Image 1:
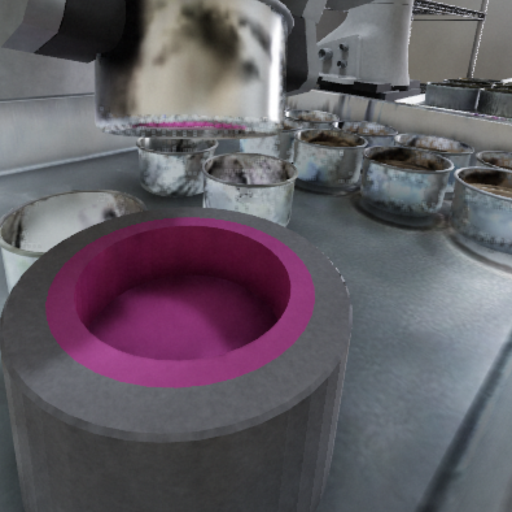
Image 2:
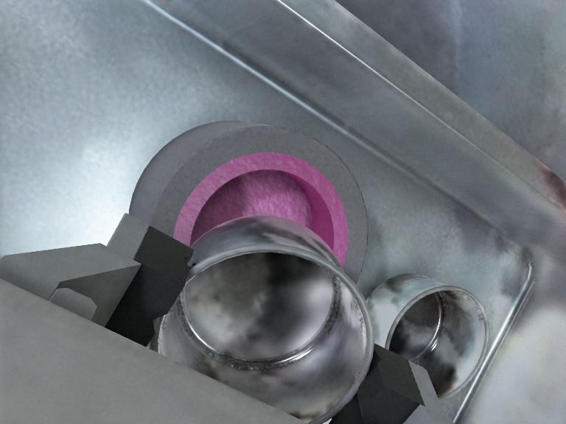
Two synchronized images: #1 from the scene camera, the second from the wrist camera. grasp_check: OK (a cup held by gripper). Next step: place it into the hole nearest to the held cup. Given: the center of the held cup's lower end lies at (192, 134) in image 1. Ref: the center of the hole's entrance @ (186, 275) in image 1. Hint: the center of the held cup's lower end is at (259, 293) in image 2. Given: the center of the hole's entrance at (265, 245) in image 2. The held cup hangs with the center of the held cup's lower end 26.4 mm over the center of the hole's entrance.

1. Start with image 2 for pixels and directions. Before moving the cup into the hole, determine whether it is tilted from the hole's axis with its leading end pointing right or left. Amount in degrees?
right, 17 degrees

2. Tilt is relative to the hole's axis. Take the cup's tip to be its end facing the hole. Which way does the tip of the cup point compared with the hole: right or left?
Right

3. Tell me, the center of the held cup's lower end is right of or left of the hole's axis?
left

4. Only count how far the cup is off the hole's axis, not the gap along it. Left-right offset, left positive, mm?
11.1 mm

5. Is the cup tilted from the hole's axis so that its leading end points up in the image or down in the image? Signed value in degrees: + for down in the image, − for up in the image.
-7

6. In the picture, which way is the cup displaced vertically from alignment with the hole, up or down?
Down

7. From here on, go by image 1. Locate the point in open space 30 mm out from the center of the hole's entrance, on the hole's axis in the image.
(188, 131)

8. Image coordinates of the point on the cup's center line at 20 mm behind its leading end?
(193, 42)

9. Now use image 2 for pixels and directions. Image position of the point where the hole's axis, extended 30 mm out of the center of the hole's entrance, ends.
(310, 276)

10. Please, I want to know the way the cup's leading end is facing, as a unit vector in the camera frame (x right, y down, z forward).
[-0.08, -0.32, 0.95]

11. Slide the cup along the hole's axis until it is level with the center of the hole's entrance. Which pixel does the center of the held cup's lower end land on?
(226, 263)

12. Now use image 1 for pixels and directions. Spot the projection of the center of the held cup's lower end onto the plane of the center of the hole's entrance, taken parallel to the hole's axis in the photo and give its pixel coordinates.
(190, 244)
